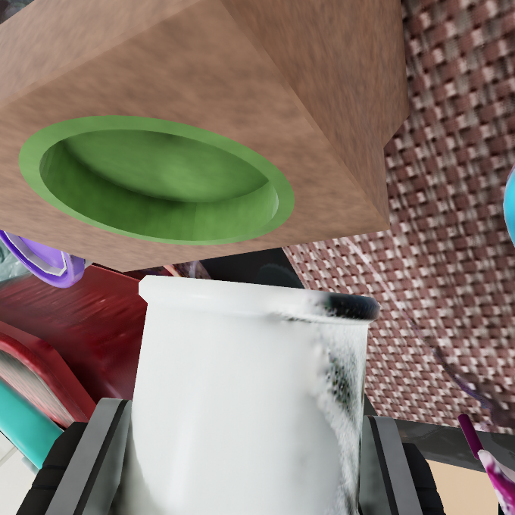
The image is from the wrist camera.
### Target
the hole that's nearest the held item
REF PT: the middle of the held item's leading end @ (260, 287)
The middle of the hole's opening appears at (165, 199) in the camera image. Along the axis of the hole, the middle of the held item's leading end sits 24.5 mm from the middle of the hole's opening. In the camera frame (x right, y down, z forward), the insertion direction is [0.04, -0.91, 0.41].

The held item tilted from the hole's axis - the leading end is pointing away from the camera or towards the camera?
towards

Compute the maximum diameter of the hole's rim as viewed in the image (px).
242

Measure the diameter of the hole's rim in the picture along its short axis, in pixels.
105

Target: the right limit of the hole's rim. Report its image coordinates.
(277, 212)

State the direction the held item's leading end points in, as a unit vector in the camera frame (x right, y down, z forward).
[0.10, -0.98, 0.18]

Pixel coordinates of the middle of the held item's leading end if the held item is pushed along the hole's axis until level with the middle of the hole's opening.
(265, 209)

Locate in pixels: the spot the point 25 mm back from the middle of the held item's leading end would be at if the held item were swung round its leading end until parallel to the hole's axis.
(255, 383)

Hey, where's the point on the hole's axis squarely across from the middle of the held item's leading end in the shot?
(152, 279)
